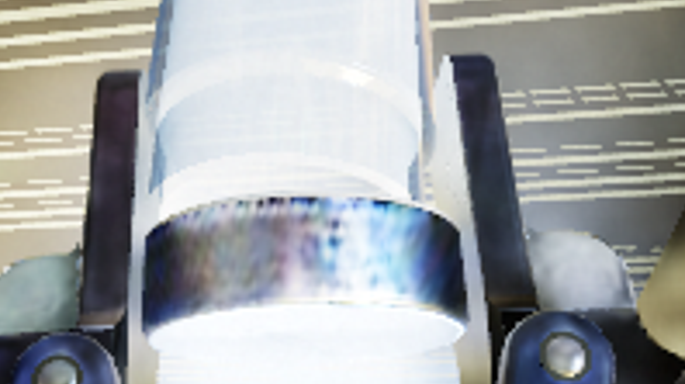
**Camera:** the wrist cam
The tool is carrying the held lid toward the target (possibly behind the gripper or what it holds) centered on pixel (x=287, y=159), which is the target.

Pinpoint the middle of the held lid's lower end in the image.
x=301, y=245
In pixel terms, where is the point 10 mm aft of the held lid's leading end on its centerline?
x=303, y=314
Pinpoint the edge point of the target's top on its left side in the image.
x=143, y=153
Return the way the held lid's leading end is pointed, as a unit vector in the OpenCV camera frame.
[-0.03, -0.94, 0.33]
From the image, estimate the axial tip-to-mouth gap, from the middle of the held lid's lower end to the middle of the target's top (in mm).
13
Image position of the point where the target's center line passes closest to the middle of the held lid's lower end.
x=284, y=235
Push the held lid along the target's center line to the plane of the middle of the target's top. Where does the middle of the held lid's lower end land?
x=303, y=169
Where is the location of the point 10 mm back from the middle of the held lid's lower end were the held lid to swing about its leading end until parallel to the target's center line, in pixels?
x=299, y=310
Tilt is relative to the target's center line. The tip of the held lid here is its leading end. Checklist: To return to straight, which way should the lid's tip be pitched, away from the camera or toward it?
The tip should be pitched 10° away from the camera.
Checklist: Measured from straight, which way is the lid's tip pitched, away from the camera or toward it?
The tip is pitched 10° toward the camera.
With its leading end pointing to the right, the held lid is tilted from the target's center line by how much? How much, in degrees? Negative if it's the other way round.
-4
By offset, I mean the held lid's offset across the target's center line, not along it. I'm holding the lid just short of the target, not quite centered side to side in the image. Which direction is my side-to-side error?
Rightward.
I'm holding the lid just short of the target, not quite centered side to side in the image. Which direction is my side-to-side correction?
Leftward.
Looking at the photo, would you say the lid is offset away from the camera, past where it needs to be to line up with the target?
Yes
